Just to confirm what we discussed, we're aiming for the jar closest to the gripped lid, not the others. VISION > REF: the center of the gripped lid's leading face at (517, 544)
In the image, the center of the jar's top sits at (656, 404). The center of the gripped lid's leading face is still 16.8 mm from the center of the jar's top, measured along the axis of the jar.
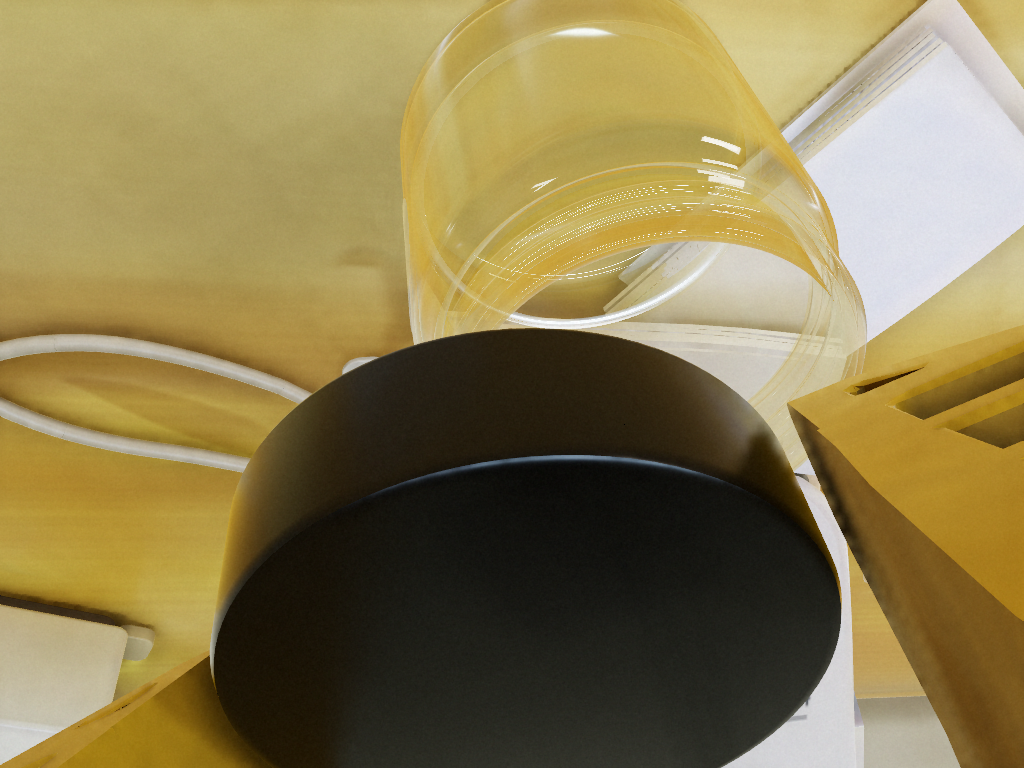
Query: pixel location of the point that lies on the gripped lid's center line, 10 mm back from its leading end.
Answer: (530, 640)

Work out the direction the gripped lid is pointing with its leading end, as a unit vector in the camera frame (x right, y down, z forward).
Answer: [-0.10, -0.65, 0.76]

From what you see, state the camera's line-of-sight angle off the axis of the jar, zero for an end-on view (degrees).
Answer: 47

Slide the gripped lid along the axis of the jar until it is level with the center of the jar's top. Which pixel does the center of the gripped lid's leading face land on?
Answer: (496, 411)

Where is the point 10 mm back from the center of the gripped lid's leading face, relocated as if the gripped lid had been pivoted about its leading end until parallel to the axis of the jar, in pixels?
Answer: (532, 643)

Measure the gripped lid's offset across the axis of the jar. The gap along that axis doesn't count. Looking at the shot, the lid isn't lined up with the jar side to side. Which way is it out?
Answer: Left

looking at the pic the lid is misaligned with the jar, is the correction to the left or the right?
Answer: to the right

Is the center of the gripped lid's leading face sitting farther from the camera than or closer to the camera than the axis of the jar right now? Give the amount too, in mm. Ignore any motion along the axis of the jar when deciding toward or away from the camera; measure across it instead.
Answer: 4 mm closer

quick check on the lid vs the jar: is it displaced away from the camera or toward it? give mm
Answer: toward the camera, 4 mm

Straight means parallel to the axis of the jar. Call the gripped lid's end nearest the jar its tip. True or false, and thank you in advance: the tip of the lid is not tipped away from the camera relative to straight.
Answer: False

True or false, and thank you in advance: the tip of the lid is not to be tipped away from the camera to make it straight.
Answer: True
